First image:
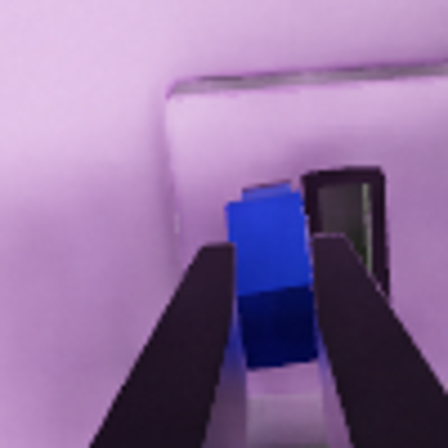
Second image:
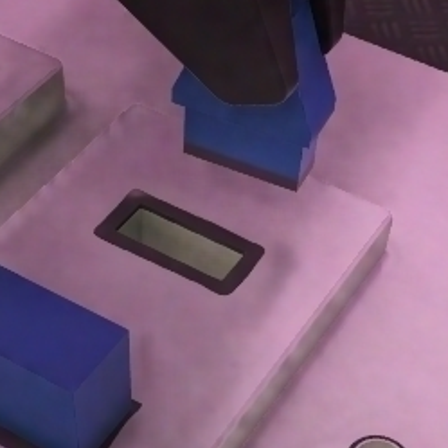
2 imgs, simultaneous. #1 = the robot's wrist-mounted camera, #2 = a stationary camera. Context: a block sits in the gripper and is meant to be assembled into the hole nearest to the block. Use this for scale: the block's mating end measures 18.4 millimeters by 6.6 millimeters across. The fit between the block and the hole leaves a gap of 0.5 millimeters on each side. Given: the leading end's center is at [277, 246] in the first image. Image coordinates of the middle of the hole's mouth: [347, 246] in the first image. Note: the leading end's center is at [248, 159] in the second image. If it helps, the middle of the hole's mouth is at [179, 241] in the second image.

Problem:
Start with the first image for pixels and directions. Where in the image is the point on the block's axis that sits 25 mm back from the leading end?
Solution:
[278, 325]
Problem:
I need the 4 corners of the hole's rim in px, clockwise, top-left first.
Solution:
[318, 186], [369, 183], [374, 304], [325, 307]
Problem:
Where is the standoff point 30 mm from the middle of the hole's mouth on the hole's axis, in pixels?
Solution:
[363, 334]
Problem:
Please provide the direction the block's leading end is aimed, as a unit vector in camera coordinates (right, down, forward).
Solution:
[-0.02, -0.35, 0.94]
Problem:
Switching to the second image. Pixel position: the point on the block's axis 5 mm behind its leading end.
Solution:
[250, 132]
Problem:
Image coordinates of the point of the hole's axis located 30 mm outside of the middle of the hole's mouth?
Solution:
[185, 75]
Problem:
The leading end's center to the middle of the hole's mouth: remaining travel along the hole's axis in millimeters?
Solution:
11 mm
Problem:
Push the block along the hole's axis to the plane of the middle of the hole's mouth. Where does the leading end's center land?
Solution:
[242, 216]
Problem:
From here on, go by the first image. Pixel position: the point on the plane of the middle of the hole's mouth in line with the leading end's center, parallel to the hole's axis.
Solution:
[277, 218]
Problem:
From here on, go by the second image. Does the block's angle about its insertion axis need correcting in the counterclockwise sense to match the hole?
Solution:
No.
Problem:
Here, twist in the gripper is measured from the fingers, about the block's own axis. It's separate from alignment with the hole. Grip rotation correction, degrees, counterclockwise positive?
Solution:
-6°
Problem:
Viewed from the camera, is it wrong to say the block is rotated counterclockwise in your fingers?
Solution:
No
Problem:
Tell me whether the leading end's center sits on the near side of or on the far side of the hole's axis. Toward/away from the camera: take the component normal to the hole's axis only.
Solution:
far side
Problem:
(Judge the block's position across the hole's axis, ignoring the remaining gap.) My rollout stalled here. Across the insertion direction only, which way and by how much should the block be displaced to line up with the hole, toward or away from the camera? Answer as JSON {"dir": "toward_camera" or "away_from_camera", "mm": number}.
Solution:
{"dir": "toward_camera", "mm": 6}
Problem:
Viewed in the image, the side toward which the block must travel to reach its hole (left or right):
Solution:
Left
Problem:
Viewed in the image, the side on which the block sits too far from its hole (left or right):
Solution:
Right
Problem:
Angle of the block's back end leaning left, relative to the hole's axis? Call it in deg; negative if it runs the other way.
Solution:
0
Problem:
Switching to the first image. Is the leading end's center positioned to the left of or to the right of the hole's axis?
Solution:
left
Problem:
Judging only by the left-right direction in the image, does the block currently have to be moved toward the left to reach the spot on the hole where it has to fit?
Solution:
No
